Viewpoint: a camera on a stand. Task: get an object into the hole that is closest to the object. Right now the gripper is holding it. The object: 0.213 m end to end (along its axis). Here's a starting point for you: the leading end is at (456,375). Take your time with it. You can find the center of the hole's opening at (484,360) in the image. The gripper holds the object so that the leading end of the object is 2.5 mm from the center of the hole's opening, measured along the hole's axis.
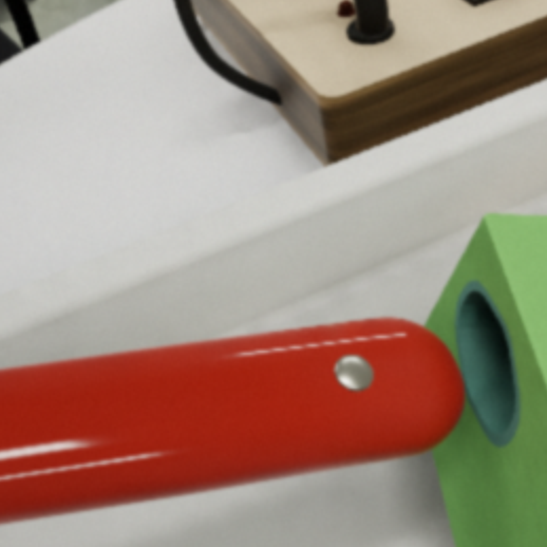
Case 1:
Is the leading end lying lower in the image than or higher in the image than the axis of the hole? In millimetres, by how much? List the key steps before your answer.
Leading end at (456,375), hole at (484,360)
Gap along the axis ≈ 2.5 mm
Pushed straight in, it lands at (473,374)
Its miss has a component of 14.3 px toward the bottom of the picture
Scale that way ≈ 7.59 px/mm
Offset = 14.3 / 7.59 = 1.9 mm
=> 1.9 mm lower
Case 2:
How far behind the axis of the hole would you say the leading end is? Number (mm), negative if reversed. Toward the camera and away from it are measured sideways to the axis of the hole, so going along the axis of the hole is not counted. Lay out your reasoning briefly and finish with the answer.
Leading end at (456,375), hole at (484,360)
Gap along the axis ≈ 2.5 mm
Pushed straight in, it lands at (473,374)
Its miss has a component of 11.5 px away from the viewer
Scale that way ≈ 3.34 px/mm
Offset = 11.5 / 3.34 = 3.4 mm
=> 3.4
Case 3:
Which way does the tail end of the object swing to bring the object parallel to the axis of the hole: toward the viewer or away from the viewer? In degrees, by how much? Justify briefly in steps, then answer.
If it were straight, the object would be seen about 66° from end-on
It's seen about 60° from end-on
Its tail end leans 66 - 60 = 6° toward the viewer, so its leading end points away from the viewer
=> 6 deg away
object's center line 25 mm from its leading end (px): (279,401)
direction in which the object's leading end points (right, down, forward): [0.93, -0.06, 0.37]
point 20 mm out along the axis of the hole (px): (338,363)
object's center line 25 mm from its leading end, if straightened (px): (273,380)
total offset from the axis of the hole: 3.9 mm
